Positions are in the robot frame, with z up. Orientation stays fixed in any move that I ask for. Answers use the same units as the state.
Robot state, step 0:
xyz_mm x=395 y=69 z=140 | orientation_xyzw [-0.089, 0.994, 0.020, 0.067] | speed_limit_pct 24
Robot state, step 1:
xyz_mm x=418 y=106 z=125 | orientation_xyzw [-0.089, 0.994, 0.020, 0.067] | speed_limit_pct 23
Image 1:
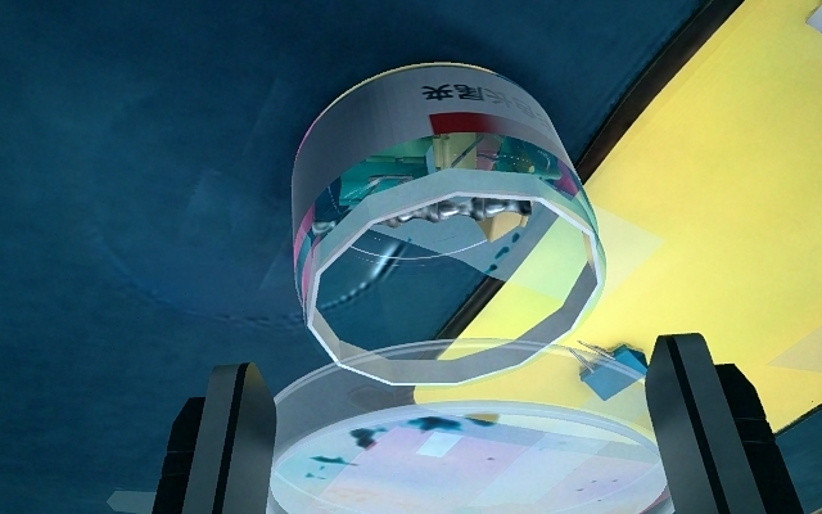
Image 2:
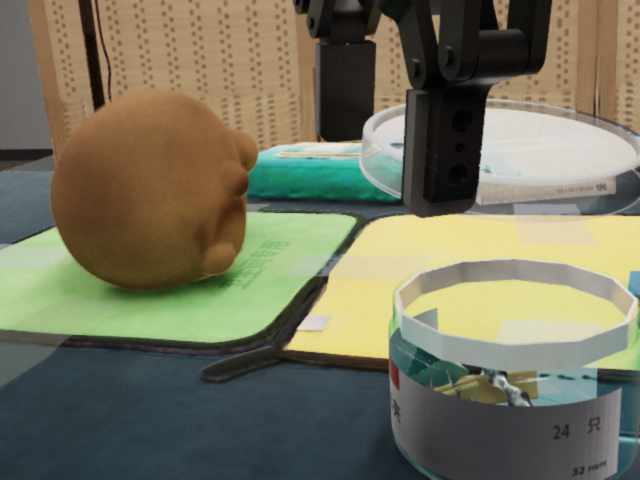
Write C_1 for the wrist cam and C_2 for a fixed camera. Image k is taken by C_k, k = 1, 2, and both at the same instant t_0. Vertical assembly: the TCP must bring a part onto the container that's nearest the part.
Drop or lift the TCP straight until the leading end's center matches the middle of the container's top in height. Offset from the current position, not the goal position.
x=0 y=0 z=-56
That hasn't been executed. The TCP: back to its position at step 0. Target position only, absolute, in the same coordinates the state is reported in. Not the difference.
x=395 y=69 z=140
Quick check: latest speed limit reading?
23%
